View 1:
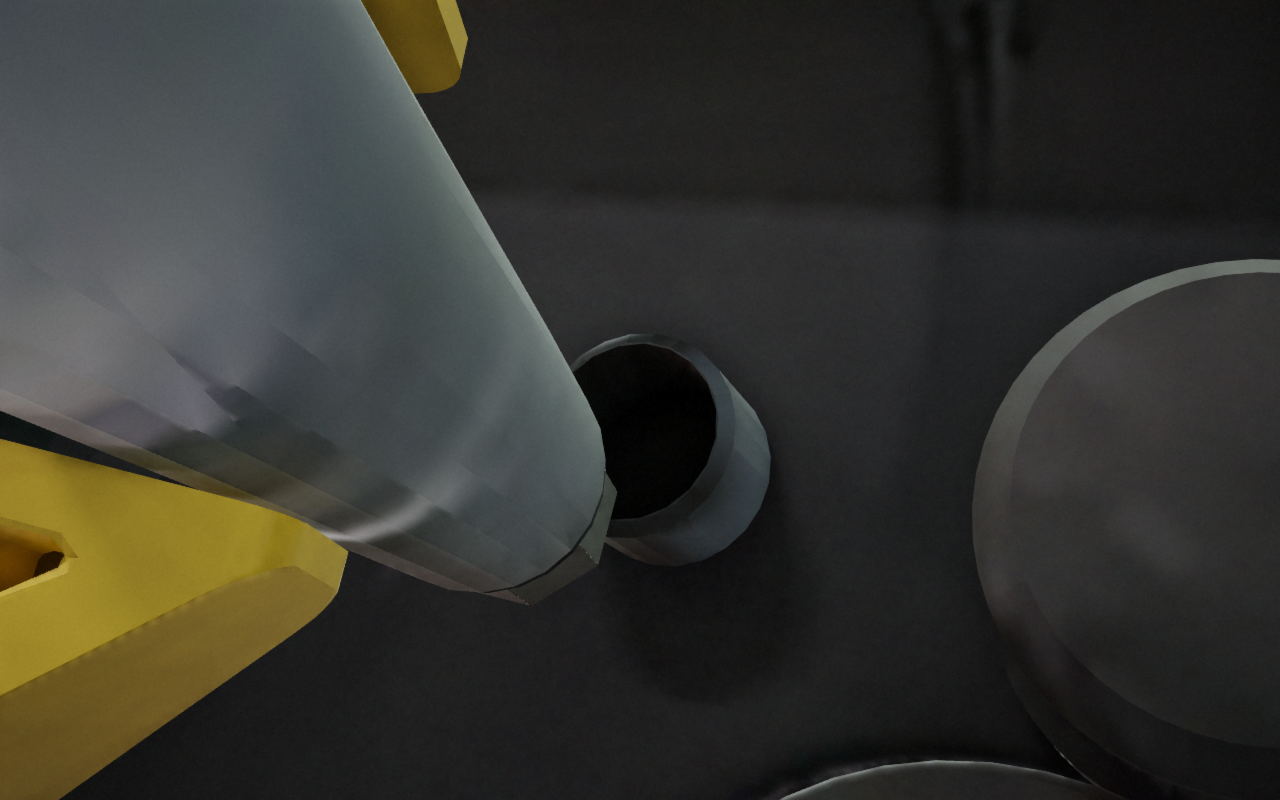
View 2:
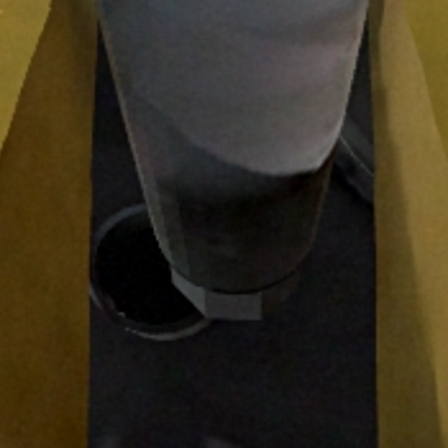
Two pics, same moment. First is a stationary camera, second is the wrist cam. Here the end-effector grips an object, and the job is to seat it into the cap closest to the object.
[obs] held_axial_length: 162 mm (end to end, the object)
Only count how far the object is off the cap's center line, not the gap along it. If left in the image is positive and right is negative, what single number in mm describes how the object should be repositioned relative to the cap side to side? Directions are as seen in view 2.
+14.7 mm
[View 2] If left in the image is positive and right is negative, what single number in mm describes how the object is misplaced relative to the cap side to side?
-14.7 mm
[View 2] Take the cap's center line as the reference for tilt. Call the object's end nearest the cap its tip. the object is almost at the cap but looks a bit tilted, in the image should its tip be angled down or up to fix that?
its tip should be angled up.
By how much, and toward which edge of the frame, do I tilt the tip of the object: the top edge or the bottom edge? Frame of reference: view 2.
14° toward the top edge
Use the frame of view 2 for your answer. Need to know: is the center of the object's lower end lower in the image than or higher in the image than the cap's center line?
Lower
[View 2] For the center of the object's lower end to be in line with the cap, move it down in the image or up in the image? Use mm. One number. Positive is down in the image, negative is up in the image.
-2.0
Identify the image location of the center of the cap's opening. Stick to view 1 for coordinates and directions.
(628, 430)
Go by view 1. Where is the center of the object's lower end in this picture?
(519, 507)
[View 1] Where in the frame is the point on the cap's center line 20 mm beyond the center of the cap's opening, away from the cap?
(564, 376)
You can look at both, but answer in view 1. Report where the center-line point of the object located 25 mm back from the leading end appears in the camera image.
(465, 451)
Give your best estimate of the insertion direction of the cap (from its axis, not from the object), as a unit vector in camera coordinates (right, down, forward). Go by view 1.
[0.34, 0.31, 0.89]
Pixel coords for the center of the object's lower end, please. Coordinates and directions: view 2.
(236, 265)
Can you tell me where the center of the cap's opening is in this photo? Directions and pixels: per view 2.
(155, 267)
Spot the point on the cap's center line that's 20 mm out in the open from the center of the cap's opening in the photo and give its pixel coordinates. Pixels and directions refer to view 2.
(143, 251)
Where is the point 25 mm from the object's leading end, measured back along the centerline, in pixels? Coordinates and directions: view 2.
(235, 202)
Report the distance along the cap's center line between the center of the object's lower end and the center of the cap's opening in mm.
19.4 mm
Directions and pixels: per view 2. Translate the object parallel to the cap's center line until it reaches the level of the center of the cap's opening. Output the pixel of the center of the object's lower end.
(238, 279)
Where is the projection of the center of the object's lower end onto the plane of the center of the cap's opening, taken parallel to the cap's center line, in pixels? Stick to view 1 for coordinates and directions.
(588, 546)
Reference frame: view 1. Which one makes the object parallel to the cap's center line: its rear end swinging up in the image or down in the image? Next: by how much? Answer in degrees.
3 degrees up
